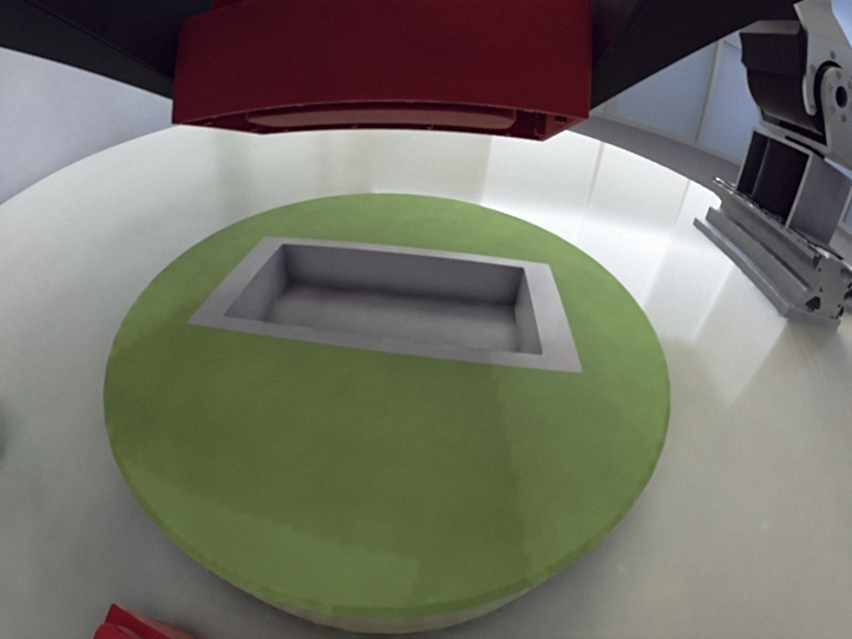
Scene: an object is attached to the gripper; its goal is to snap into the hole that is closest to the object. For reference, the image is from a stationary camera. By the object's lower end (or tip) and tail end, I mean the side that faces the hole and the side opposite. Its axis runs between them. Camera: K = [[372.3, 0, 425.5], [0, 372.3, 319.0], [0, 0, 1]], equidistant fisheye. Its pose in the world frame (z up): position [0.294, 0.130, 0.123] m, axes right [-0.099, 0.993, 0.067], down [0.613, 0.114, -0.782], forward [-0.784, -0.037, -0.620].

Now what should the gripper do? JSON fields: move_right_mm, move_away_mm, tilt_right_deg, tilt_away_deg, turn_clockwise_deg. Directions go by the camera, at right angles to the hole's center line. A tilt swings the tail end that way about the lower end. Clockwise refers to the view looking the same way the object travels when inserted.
{"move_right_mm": 2.7, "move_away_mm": 1.2, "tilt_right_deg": -2, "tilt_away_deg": -17, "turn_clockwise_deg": -2}
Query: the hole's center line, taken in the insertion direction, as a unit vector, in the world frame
[0.00, 0.00, -1.00]
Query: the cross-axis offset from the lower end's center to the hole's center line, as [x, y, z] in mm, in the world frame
[-1.7, 2.4, 0.0]
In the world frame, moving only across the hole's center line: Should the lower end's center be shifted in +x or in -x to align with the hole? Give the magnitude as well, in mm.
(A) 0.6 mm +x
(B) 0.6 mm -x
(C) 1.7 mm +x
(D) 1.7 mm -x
D
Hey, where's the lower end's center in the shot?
(375, 118)
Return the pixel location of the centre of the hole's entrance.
(386, 287)
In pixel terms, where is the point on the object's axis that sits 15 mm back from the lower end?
(381, 40)
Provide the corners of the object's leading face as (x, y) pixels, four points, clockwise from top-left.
(169, 124), (590, 119), (543, 142), (262, 135)
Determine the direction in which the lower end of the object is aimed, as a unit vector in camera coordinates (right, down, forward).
[-0.06, 0.93, 0.37]
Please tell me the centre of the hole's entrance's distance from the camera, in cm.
8.1 cm
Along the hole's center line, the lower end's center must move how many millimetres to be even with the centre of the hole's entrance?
36.2 mm
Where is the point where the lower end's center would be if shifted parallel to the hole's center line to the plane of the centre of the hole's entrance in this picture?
(374, 290)
